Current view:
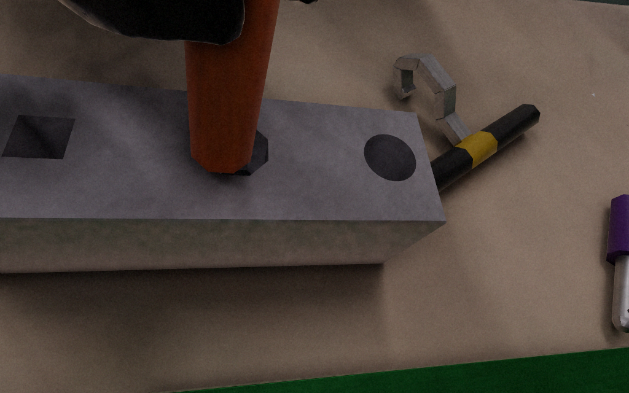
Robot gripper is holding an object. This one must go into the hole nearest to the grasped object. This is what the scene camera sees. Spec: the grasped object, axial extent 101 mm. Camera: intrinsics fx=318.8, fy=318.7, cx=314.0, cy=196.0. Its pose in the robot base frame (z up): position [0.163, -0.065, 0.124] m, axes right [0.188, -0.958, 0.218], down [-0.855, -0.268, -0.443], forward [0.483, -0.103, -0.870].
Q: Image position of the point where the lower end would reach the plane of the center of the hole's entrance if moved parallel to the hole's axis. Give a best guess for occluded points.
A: (222, 156)
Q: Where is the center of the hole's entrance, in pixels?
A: (236, 148)
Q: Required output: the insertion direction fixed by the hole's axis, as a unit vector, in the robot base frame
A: [0.00, 0.00, -1.00]
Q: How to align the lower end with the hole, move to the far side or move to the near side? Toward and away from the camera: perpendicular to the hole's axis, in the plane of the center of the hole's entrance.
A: Far side
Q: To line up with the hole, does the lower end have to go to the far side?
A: Yes
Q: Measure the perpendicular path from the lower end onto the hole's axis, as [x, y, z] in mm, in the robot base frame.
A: [3.9, -2.8, 0.0]
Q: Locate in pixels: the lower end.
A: (222, 150)
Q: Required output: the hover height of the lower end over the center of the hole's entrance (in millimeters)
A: 2.8
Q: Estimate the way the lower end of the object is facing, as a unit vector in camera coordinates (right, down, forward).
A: [-0.27, 0.52, 0.81]
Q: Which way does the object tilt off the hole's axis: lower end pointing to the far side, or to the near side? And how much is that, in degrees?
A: 5° to the near side
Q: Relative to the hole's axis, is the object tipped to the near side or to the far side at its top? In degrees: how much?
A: 5° to the far side
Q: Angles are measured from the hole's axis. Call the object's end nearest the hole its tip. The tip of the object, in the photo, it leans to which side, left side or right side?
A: left
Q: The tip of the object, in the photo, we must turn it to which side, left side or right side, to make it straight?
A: right
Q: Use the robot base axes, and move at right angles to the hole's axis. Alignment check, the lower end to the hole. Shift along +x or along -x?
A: +x
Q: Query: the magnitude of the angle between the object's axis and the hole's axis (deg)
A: 6
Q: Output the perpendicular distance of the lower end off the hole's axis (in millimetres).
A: 4.8
